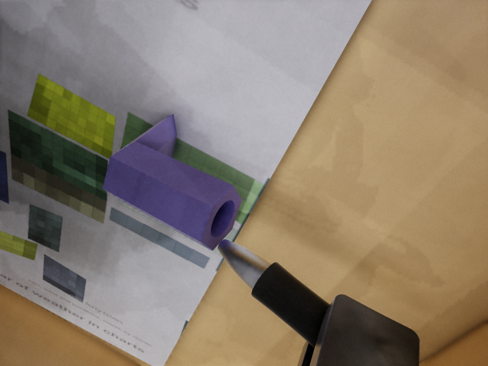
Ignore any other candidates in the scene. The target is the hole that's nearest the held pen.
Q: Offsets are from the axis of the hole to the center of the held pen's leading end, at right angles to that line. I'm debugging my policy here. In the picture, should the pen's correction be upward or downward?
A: Upward
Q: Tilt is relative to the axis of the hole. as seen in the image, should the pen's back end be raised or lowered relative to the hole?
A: it should be raised.
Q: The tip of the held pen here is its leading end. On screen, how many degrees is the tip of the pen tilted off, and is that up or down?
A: 10°, up
